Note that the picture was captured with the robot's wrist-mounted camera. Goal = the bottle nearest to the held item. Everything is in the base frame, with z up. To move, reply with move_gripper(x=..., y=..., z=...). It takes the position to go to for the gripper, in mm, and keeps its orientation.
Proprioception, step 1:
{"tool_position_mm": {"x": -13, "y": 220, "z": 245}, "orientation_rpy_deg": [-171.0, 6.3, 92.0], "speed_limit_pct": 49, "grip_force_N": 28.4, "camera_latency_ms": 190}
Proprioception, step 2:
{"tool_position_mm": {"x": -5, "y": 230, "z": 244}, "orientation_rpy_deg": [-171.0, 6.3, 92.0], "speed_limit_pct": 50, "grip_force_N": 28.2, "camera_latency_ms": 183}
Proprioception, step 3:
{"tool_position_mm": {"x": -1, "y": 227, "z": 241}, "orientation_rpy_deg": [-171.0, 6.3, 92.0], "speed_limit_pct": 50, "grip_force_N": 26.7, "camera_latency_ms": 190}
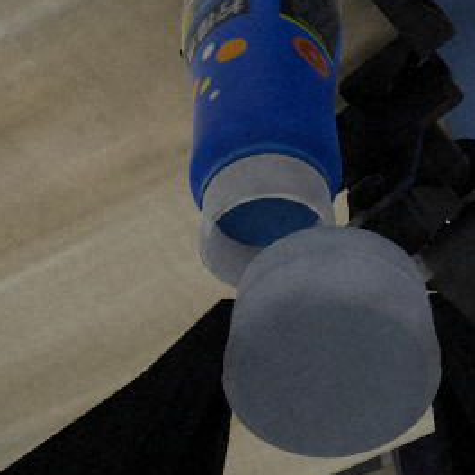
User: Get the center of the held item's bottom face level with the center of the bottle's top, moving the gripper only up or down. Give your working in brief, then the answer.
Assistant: Now at {"x": -1, "y": 227, "z": 241}
Move by {"x": 0, "y": 0, "z": -24}
x: -1 + 0 = -1
y: 227 + 0 = 227
z: 241 - 24 = 217
=> move_gripper(x=-1, y=227, z=217)

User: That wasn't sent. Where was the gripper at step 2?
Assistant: {"x": -5, "y": 230, "z": 244}
